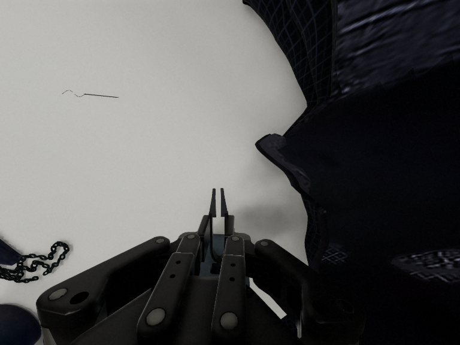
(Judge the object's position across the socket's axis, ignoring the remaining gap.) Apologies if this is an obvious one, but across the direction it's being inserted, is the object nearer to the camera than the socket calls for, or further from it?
further
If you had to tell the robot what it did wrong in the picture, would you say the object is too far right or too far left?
I'd say it's too far left.
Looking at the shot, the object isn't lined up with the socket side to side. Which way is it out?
Left
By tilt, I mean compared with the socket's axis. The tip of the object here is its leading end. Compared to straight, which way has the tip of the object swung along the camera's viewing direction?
Away from the camera
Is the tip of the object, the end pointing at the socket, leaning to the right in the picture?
Yes
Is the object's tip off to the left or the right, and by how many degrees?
The right, 2°
